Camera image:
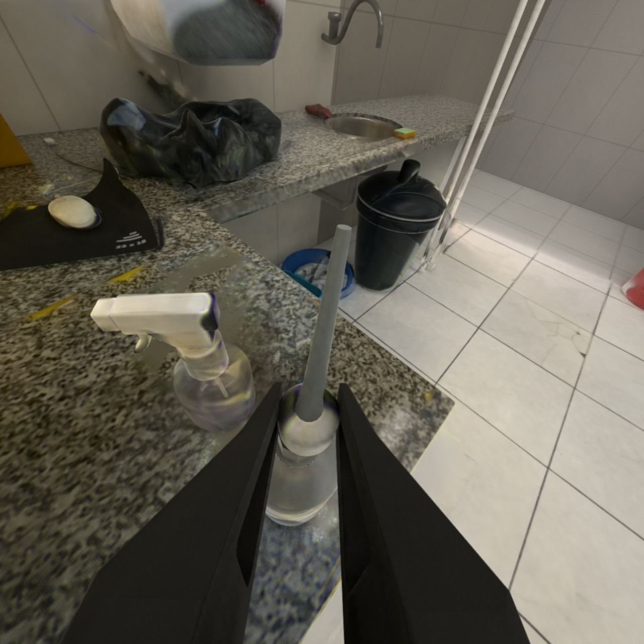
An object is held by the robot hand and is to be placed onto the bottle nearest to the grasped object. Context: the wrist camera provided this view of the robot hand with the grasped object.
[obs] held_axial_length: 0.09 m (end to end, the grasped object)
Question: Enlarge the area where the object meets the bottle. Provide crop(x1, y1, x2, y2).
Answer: crop(240, 320, 410, 490)
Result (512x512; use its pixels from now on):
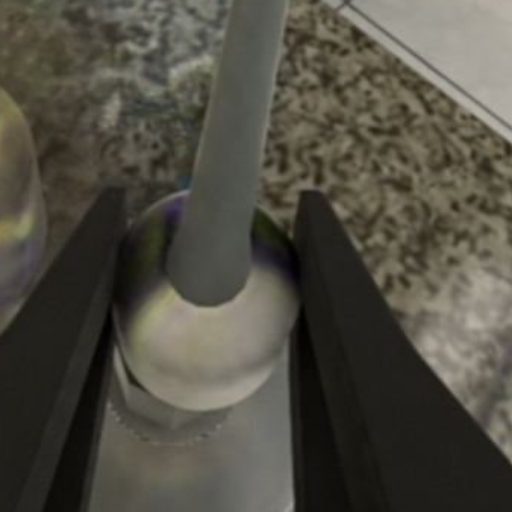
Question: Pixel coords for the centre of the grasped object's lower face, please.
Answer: (202, 317)
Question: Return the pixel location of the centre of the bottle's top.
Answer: (177, 335)
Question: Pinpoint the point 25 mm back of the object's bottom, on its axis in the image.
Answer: (209, 260)
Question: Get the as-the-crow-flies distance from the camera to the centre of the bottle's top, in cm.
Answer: 13.9 cm
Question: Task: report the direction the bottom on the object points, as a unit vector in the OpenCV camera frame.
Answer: [-0.08, 0.59, 0.80]
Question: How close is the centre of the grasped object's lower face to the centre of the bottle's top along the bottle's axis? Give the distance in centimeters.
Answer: 0.97 cm
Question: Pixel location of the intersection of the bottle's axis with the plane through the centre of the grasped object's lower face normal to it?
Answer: (179, 313)
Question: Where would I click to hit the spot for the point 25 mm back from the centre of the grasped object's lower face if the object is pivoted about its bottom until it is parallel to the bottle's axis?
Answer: (215, 246)
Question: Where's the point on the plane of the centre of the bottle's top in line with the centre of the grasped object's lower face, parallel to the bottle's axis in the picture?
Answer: (199, 339)
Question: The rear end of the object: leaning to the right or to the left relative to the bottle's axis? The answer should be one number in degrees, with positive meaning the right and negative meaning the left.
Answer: -1
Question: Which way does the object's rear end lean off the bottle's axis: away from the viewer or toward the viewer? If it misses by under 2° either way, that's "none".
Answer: toward
